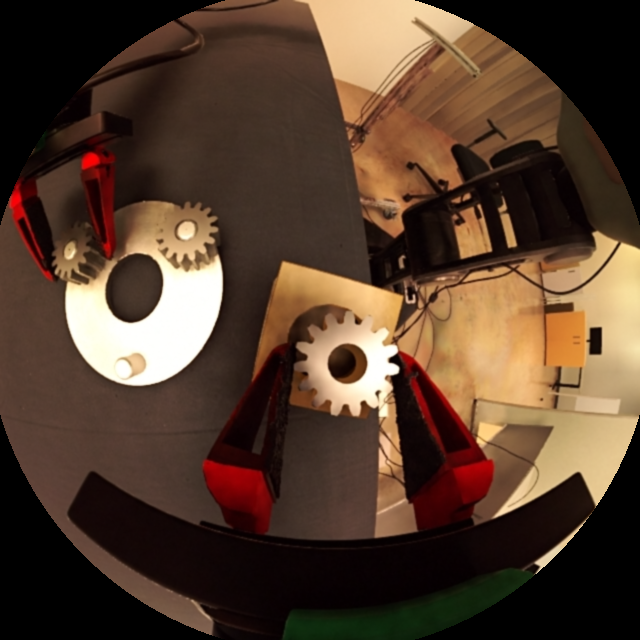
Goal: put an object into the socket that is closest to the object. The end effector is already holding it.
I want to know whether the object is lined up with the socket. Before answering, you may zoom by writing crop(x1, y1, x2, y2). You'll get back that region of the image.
crop(250, 260, 430, 440)
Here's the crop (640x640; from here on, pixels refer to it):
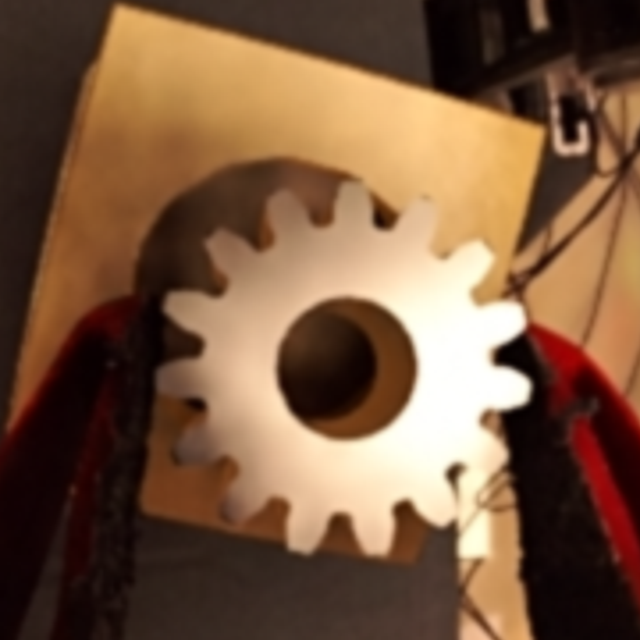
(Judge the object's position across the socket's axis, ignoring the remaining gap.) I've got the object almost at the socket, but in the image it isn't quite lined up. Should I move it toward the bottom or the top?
top
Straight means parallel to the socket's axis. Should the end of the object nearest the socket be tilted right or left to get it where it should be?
left
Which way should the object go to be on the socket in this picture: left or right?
left
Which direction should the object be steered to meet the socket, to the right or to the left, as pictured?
It should be steered to the left.
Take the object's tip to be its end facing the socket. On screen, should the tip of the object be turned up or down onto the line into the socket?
up
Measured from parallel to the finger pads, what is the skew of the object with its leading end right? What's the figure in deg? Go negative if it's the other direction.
0
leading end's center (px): (323, 366)
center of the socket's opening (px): (279, 311)
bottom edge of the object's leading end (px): (323, 517)
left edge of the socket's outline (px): (124, 312)
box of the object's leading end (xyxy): [169, 216, 468, 515]
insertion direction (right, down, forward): [-0.08, -0.05, 1.00]
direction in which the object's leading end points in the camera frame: [-0.02, 0.18, 0.98]
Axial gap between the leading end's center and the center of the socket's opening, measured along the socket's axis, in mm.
Unclear from nearly end-on: roughly 3 to 16 mm. A side view would settle it.
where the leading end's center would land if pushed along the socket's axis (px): (316, 357)
